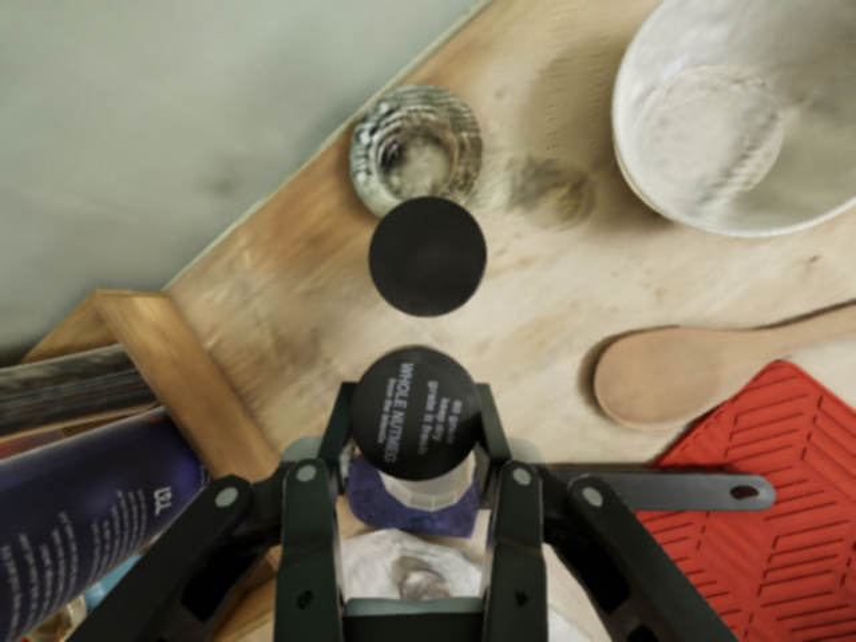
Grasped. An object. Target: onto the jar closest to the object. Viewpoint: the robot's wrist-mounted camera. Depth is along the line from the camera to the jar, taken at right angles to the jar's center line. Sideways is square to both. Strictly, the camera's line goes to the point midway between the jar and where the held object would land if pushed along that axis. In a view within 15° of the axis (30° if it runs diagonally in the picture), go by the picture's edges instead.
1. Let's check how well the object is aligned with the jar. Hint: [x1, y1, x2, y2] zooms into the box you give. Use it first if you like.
[250, 220, 620, 590]
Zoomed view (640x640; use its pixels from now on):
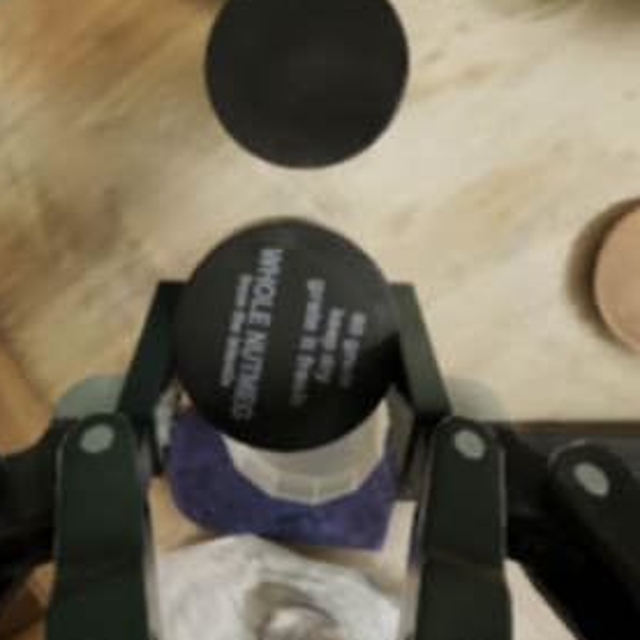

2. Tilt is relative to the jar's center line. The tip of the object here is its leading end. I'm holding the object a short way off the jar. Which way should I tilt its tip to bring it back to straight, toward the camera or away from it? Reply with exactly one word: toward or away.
toward

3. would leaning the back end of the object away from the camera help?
yes

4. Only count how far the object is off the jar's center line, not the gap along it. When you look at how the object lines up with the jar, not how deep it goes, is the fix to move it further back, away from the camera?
Yes

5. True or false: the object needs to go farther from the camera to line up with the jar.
True

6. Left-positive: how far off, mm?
12.8 mm

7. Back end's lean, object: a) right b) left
a

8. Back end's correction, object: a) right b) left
b

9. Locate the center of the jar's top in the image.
(301, 423)

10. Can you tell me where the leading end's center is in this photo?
(286, 320)

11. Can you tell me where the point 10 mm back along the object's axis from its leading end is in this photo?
(287, 333)

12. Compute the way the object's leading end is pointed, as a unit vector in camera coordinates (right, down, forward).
[-0.07, -0.02, 1.00]

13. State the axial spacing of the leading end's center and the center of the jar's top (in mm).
8.6 mm

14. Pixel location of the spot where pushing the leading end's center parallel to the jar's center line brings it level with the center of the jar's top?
(292, 309)

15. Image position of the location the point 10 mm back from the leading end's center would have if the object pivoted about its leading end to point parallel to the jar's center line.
(278, 335)

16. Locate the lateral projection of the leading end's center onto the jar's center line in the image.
(296, 441)
